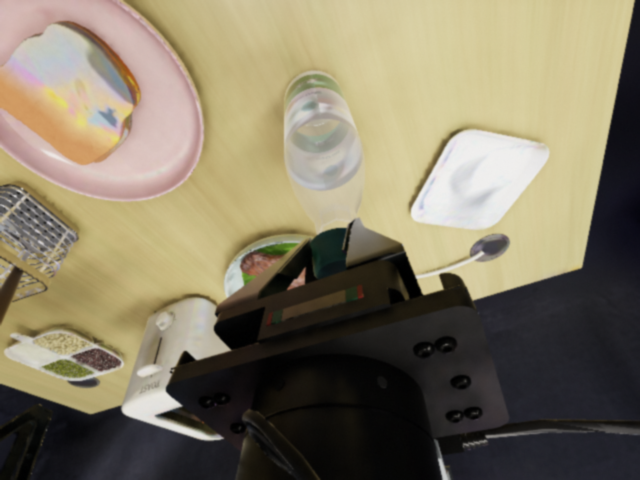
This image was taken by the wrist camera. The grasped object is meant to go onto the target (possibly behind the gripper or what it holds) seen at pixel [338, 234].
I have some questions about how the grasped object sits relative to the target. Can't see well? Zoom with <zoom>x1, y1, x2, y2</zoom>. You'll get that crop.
<zoom>280, 190, 380, 290</zoom>
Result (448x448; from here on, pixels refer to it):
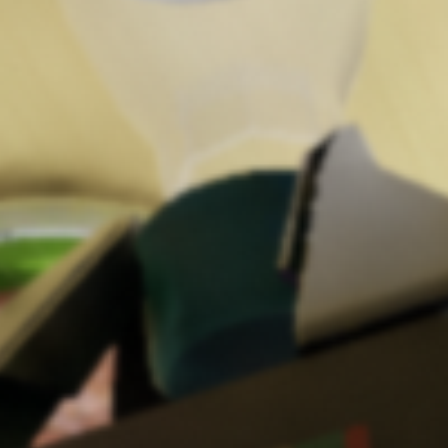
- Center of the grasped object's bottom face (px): (257,246)
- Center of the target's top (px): (261,199)
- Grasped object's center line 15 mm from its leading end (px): (273,346)
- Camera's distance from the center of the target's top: 19.2 cm
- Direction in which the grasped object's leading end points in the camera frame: [-0.10, -0.81, 0.58]
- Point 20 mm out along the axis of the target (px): (281,309)
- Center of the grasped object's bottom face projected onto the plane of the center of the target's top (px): (249,202)
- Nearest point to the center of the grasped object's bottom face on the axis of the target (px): (269,243)
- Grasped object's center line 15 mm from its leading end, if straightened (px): (272,332)
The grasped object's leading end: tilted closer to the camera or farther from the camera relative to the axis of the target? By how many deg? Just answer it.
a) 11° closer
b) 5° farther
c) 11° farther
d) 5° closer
a
